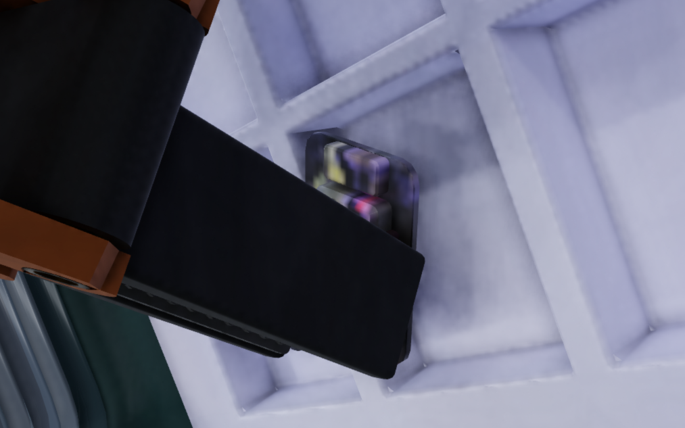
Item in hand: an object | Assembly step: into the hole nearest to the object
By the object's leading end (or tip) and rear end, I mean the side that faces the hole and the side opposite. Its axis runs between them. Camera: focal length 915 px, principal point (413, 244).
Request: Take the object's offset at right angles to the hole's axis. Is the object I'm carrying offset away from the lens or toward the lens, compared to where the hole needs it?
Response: It's offset away from the lens.
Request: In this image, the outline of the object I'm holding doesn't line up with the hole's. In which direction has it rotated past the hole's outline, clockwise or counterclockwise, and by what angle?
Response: Clockwise, 31.4°.
